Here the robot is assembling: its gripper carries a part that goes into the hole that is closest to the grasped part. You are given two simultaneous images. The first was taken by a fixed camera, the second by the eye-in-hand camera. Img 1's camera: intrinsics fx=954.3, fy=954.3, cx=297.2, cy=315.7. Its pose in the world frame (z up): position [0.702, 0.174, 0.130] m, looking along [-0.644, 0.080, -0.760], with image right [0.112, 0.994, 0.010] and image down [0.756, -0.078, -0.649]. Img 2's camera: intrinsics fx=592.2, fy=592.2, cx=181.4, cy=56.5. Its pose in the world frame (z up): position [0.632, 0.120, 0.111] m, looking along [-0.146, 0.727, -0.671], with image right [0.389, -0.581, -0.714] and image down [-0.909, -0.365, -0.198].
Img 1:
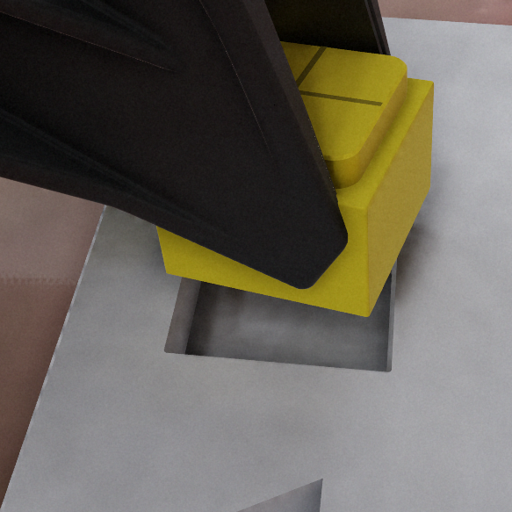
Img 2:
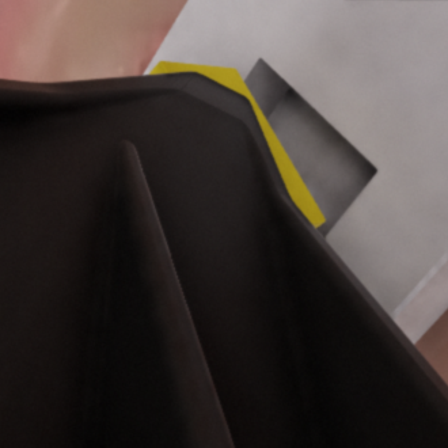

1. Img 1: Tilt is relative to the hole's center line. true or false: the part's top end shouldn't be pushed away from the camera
true

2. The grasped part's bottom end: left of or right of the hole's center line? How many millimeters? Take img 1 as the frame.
Right, 2.1 mm

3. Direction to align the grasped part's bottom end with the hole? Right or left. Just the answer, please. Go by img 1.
Left

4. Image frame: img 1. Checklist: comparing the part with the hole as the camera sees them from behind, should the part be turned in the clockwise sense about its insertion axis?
No

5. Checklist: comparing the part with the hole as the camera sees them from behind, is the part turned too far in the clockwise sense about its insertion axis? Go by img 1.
Yes

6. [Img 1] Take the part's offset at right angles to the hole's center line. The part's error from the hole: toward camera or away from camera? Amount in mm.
Away from camera, 4.5 mm.

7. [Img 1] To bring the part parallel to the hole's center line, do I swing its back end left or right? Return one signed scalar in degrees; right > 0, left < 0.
4

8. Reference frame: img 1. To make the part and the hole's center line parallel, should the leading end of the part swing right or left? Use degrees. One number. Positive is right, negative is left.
-4

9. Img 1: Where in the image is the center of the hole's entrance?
(288, 278)

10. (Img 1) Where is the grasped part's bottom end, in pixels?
(303, 228)

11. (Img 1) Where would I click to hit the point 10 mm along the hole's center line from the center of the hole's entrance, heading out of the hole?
(289, 232)

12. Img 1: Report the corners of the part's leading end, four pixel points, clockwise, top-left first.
(249, 155), (431, 186), (368, 318), (165, 274)

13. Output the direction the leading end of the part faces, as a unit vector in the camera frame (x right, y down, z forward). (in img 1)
[0.07, 0.72, 0.69]

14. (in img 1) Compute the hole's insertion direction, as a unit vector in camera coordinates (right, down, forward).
[-0.01, 0.65, 0.76]

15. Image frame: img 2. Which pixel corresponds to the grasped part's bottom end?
(222, 187)

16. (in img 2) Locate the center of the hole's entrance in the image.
(262, 176)

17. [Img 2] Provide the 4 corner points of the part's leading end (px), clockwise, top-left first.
(235, 67), (327, 220), (208, 306), (144, 162)

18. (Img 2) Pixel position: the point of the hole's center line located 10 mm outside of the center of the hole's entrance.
(227, 173)

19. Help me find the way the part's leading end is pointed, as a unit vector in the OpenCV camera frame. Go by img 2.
[0.71, 0.08, 0.70]

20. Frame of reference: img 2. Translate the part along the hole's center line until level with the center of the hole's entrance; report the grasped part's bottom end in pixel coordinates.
(244, 188)

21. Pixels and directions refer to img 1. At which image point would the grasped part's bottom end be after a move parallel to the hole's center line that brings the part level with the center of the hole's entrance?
(302, 258)

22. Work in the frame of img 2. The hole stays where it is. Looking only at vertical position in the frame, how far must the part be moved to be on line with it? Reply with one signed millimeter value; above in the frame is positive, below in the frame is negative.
+2.6 mm

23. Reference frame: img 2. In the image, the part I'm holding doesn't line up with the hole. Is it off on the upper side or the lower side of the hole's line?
lower
